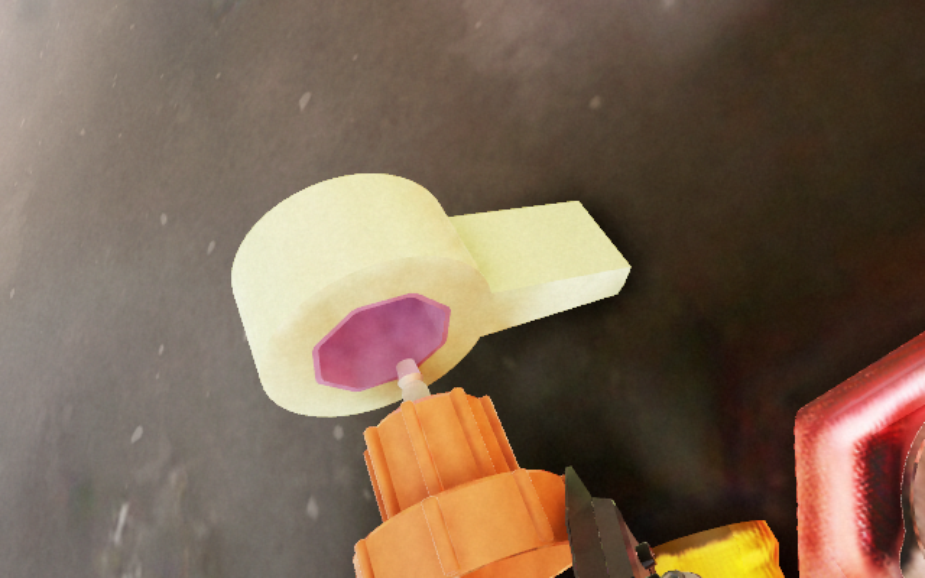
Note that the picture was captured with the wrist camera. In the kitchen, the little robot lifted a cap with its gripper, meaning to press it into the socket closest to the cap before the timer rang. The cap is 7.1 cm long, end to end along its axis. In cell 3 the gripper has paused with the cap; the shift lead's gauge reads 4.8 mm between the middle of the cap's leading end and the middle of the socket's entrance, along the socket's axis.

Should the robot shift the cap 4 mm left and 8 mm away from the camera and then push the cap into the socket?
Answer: No. That move goes the wrong way. Tilt the cap's back end 5° right and 2° towards the camera, pivoting on its leading end. Move the cap 4 mm left and 8 mm towards the camera. Then push it straight in.
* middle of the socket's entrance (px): (383, 345)
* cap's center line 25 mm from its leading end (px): (429, 434)
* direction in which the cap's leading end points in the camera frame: [-0.34, -0.77, 0.54]
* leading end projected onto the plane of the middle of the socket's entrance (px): (399, 352)
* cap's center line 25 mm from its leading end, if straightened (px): (436, 429)
